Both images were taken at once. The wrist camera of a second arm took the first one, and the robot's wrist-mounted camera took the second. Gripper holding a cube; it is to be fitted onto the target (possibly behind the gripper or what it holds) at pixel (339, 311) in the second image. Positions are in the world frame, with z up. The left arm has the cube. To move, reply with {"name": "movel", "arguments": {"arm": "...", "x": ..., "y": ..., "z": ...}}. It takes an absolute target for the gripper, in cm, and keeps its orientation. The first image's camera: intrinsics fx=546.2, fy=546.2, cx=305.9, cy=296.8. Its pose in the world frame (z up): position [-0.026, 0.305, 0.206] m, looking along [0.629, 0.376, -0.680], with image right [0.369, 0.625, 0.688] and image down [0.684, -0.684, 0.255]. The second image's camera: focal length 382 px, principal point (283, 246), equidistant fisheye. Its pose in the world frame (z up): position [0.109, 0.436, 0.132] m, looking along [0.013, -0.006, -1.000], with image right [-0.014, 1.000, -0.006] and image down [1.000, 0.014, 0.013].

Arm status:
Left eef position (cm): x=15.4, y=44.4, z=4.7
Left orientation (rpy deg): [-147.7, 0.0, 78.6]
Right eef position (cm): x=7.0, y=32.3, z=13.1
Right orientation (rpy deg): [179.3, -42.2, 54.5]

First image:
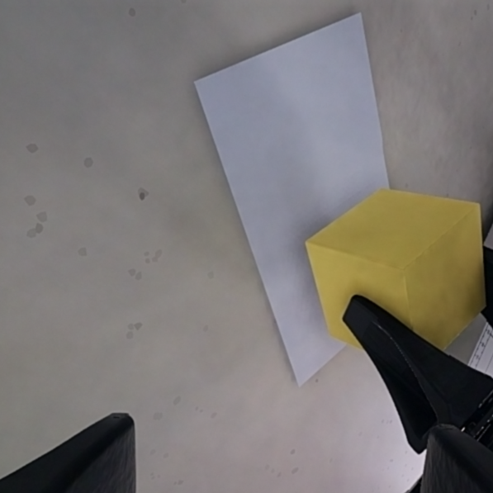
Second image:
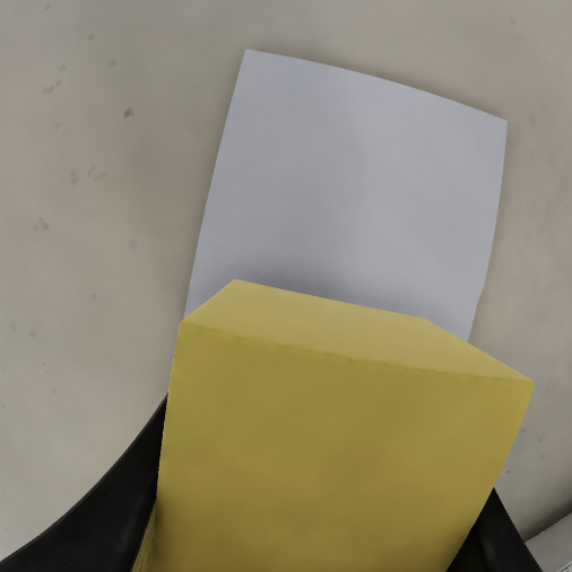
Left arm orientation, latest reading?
[-147.7, 0.0, 78.6]
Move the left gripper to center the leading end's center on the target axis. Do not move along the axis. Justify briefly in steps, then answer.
Now at x=15.4, y=44.4, z=4.7
Move by x=-2.2, y=1.1, z=0.0
x: 15.4 - 2.2 = 13.2
y: 44.4 + 1.1 = 45.5
z: 4.7 + 0.0 = 4.7
Final answer: {"name": "movel", "arguments": {"arm": "left", "x": 13.2, "y": 45.5, "z": 4.7}}
